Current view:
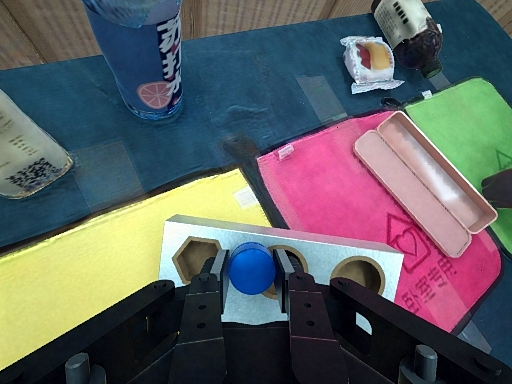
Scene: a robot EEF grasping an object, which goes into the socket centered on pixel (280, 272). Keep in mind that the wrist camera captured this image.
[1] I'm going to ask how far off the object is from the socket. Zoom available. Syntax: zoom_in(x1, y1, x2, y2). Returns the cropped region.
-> zoom_in(180, 160, 360, 340)
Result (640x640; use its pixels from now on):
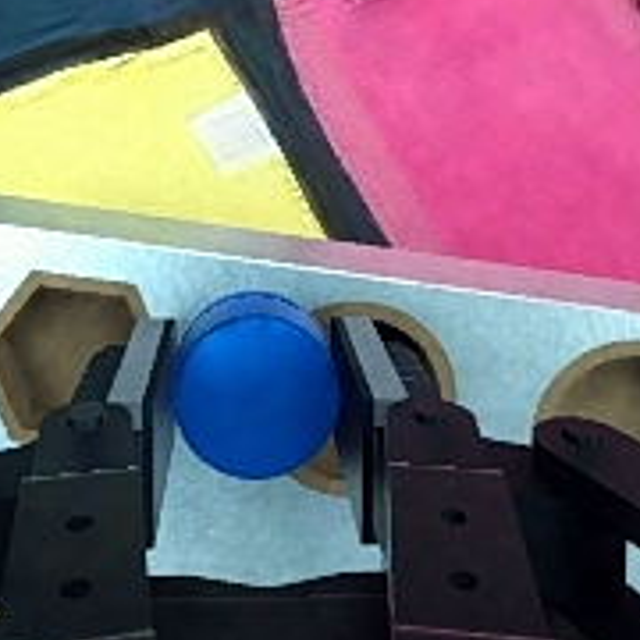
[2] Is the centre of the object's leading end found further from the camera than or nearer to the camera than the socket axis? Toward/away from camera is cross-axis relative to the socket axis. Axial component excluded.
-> Nearer
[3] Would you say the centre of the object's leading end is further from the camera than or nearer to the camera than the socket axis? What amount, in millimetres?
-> Nearer, 12.3 mm
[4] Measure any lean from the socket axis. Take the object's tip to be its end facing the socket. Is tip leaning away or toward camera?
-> away
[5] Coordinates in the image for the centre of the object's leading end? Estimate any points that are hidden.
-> (254, 366)
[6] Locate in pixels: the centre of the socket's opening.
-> (355, 400)
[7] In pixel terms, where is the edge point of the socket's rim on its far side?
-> (367, 481)
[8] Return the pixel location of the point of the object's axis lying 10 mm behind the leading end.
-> (254, 385)
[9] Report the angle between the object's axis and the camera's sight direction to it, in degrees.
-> 19 deg
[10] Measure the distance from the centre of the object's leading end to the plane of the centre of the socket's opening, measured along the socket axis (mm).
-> 4.9 mm
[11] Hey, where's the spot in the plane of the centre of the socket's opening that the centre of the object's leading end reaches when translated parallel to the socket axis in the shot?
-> (254, 356)
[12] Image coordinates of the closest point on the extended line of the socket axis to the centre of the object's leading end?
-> (358, 412)
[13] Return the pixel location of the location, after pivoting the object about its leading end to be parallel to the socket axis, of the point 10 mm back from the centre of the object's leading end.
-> (254, 389)
